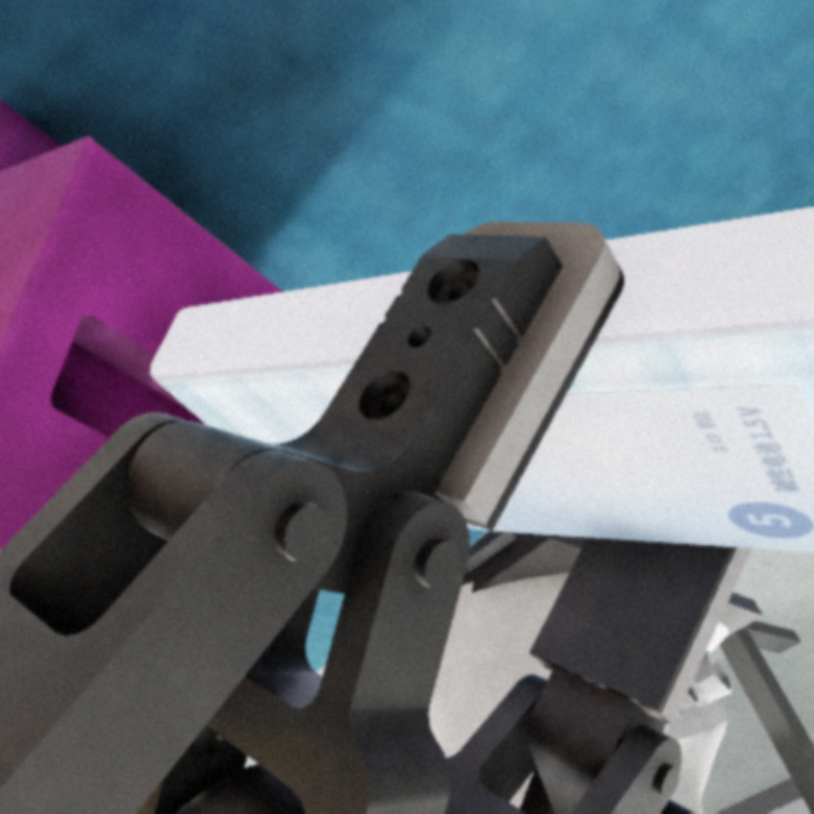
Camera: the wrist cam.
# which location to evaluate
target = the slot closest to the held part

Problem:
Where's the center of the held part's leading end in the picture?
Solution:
(249,420)
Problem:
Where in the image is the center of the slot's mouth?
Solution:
(174,419)
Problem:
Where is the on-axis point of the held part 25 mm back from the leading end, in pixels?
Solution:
(347,418)
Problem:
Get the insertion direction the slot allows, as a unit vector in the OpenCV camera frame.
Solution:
[-0.72, 0.03, 0.69]
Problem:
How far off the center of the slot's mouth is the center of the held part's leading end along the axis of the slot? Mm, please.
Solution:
18 mm
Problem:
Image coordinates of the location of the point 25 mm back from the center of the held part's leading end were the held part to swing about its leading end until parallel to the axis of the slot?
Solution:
(346,418)
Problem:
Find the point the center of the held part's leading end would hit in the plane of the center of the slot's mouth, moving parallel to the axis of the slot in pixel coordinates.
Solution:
(188,421)
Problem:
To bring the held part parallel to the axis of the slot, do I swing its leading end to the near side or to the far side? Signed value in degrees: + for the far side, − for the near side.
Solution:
1
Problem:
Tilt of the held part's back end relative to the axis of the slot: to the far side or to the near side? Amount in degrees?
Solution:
Far side, 1 degree
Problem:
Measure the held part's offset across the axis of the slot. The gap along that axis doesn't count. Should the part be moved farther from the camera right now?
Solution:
No
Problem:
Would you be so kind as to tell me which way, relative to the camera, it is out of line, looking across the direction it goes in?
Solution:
Away from the camera
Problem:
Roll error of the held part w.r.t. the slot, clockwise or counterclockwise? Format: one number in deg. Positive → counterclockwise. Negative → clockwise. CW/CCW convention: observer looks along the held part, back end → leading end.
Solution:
-9
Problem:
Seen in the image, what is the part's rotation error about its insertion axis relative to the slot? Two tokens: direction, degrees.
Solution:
clockwise 9
